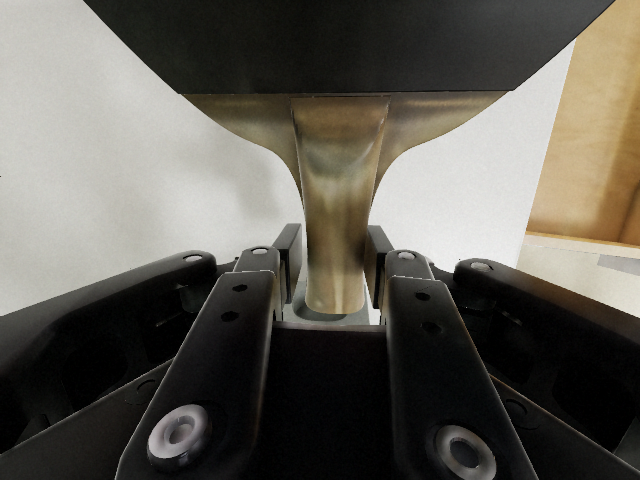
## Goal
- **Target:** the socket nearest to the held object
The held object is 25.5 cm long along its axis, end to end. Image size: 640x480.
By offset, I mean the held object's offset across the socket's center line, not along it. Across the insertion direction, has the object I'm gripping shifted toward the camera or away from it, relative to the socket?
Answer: It has shifted toward the camera.
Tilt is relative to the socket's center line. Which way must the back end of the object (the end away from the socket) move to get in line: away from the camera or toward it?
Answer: Away from the camera
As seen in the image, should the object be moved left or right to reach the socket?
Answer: Left
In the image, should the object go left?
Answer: Yes
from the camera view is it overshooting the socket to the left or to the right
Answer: to the right
